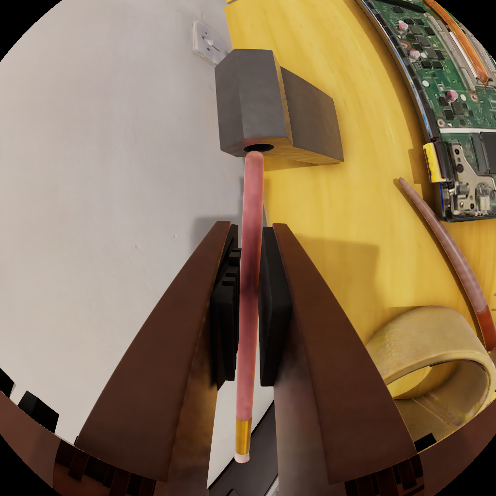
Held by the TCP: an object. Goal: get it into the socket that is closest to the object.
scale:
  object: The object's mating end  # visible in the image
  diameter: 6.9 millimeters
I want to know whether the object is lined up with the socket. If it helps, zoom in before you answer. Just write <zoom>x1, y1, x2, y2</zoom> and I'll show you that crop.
<zoom>200, 130, 300, 230</zoom>
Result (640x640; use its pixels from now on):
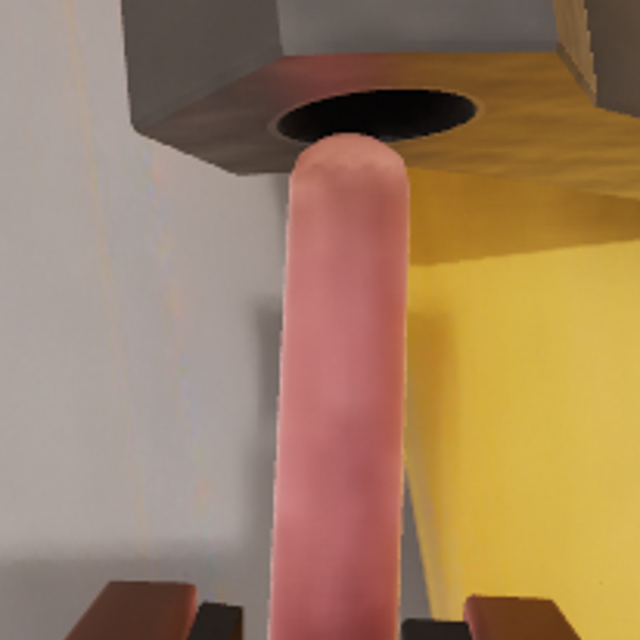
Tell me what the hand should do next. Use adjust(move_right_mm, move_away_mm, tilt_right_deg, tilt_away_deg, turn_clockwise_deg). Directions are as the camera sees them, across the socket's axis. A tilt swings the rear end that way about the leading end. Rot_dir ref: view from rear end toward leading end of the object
adjust(1.6, 0.2, 7, 9, 0)
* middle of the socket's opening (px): (377, 118)
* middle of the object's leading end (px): (351, 142)
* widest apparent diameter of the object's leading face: 107 px
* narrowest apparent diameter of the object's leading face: 41 px
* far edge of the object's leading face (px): (352, 162)
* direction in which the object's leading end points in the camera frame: [0.04, -1.00, -0.04]
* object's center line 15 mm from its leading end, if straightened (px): (376, 394)
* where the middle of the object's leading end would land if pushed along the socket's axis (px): (348, 120)
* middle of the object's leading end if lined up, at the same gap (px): (379, 140)
